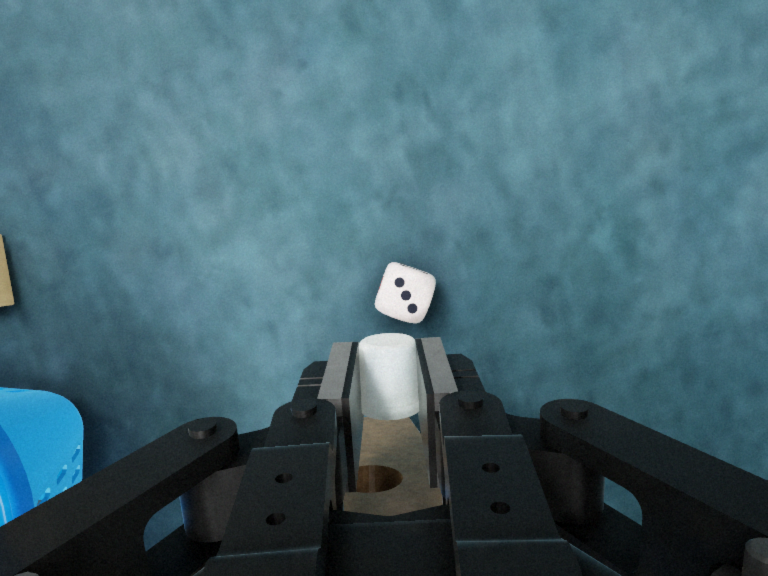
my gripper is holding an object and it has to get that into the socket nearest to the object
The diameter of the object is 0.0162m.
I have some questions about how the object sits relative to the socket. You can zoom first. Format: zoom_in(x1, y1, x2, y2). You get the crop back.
zoom_in(230, 190, 540, 500)
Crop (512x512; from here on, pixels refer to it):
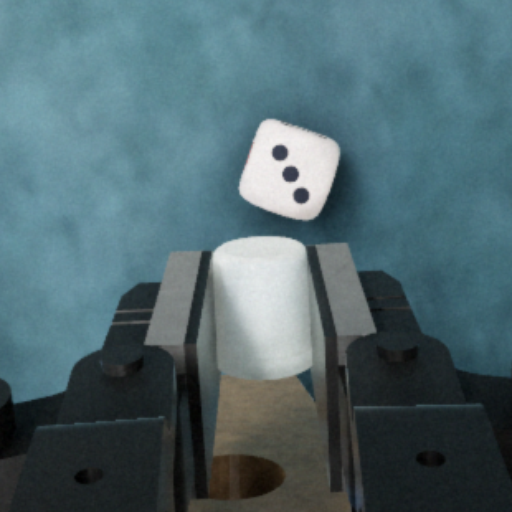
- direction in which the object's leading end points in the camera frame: [0.05, 0.98, 0.18]
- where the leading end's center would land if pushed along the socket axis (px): (268, 493)
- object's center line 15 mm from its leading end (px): (260, 269)
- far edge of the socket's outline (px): (232, 454)
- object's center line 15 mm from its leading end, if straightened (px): (263, 267)
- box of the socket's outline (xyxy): [178, 454, 285, 500]
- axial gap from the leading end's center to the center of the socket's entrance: 22 mm
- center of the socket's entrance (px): (232, 476)
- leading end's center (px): (265, 360)
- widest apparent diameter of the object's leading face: 101 px
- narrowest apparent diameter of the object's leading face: 39 px

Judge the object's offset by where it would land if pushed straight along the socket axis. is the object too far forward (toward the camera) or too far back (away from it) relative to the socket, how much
too far forward, 7 mm

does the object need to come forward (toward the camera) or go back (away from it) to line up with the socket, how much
back, 7 mm

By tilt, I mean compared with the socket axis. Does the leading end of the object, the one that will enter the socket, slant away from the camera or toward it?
away
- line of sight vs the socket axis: 66 degrees
